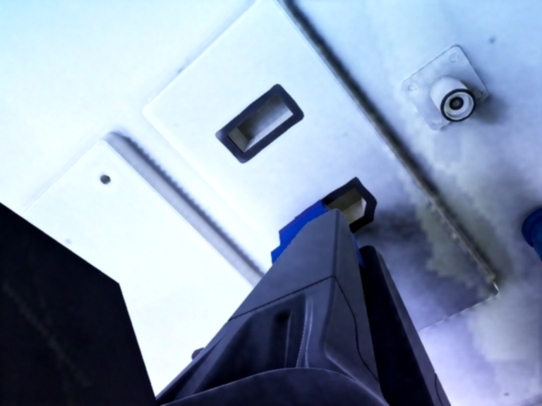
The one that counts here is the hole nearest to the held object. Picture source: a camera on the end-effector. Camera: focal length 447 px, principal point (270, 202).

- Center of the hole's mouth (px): (339, 215)
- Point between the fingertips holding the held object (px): (336, 234)
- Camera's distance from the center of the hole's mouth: 14.0 cm
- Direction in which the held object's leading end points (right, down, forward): [-0.06, -0.54, 0.84]
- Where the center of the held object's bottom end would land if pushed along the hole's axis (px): (307, 217)
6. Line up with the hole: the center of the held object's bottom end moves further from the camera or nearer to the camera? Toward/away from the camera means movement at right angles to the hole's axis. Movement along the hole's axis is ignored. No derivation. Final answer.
Nearer
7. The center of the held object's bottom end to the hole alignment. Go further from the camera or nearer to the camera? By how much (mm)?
1.4 mm nearer
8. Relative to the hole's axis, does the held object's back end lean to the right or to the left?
Right
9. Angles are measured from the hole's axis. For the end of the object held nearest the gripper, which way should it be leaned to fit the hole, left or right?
left
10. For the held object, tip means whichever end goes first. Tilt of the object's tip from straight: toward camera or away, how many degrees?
Toward, 4°
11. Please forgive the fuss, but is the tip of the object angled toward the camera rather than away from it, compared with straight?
Yes
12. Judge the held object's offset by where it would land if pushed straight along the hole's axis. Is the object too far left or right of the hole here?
left
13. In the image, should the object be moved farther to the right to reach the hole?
Yes
